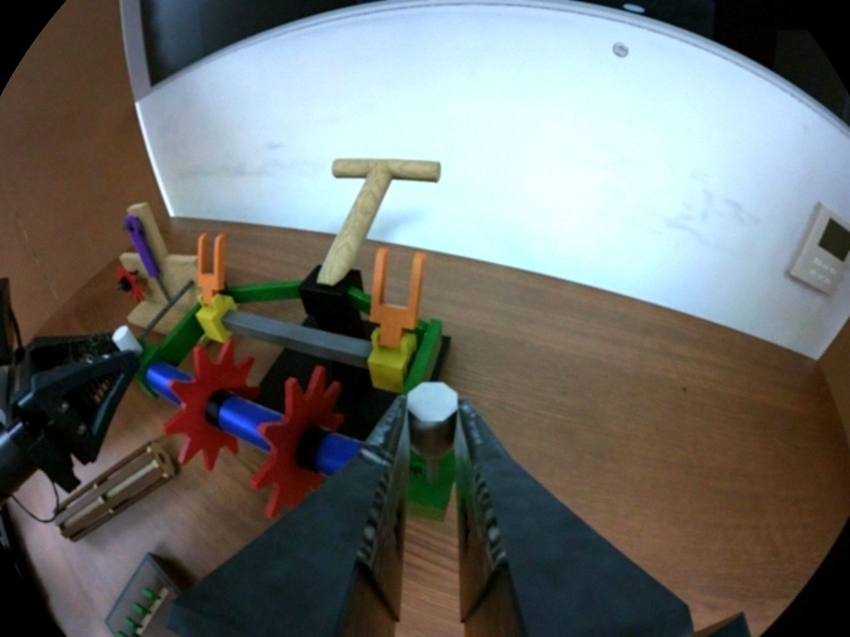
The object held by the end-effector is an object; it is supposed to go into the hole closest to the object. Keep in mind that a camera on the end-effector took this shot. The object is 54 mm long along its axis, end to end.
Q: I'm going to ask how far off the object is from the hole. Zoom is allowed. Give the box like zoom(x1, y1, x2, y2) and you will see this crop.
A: zoom(390, 430, 490, 530)
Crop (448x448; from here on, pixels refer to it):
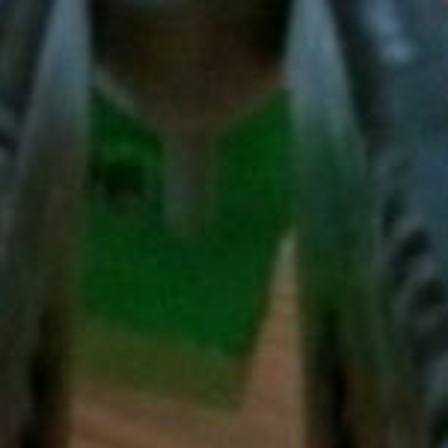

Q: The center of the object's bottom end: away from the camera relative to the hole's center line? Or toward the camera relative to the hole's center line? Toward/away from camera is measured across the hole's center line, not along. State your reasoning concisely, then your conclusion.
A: Leading end at (188, 230), hole at (123, 182)
Gap along the axis ≈ 3.5 mm
Pushed straight in, it lands at (188, 241)
Its miss has a component of 62.4 px toward the camera
Scale that way ≈ 9.7 px/mm
Offset = 62.4 / 9.7 = 6.4 mm
Answer: toward

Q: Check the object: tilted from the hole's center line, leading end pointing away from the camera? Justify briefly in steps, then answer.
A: Leading end at (188, 230)
30 mm back along its center line: (189, 65)
If it were straight, that would be at (189, 102)
The difference has a component of 38.1 px away from the camera
At about 12.01 px/mm, that's 38.1 / 12.01 = 3.2 mm
Its upper end leans asin(3.2 / 30) = 6° that way, so its leading end points toward the camera
Answer: no

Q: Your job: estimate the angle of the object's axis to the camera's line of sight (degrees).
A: 25°

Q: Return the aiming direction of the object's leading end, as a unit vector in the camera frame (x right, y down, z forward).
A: [0.01, 0.80, 0.60]

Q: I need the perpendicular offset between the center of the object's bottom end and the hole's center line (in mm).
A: 8.6 mm
